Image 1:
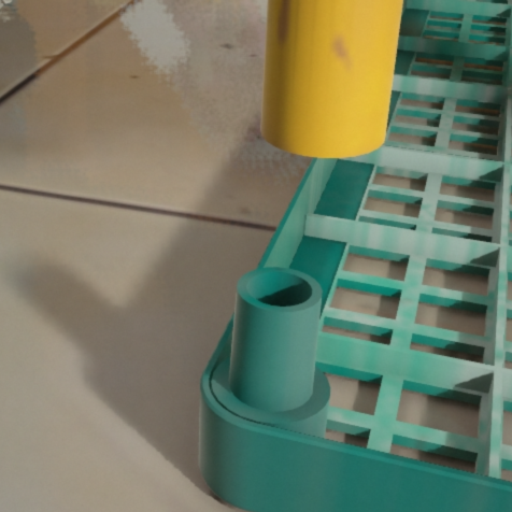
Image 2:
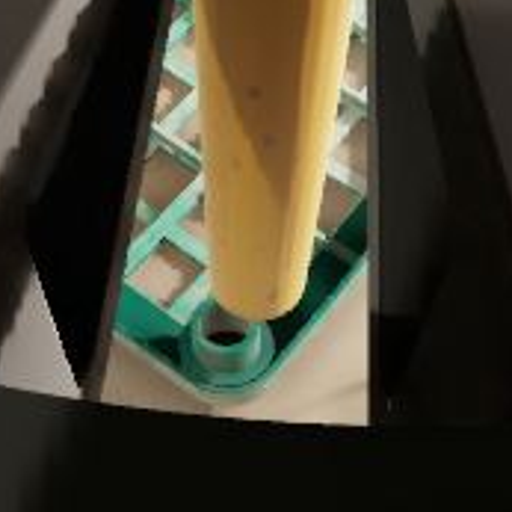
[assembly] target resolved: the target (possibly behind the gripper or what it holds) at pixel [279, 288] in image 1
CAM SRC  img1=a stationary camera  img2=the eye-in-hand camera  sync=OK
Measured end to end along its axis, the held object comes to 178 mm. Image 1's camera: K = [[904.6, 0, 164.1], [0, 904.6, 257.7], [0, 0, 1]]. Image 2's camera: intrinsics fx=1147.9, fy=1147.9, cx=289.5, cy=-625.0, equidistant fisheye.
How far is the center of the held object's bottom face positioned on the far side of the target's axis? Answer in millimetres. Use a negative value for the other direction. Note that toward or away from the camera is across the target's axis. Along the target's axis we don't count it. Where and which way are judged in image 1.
-5.5
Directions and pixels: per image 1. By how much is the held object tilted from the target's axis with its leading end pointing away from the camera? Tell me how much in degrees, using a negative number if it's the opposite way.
1
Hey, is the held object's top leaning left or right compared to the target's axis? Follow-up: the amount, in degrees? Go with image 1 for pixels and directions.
1° left
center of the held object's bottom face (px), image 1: (322, 132)
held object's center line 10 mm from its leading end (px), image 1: (328, 71)
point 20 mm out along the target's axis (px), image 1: (288, 189)
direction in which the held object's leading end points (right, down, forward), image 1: [0.00, 0.86, 0.51]
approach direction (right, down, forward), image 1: [-0.01, 0.87, 0.50]
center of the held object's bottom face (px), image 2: (257, 279)
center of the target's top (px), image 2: (225, 323)
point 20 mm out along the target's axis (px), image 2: (223, 301)
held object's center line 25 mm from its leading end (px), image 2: (259, 245)
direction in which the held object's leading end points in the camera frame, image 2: [-0.04, 0.88, 0.48]
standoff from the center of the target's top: 33.0 mm
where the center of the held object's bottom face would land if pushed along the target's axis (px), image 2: (255, 318)
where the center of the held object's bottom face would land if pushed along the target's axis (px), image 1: (303, 307)
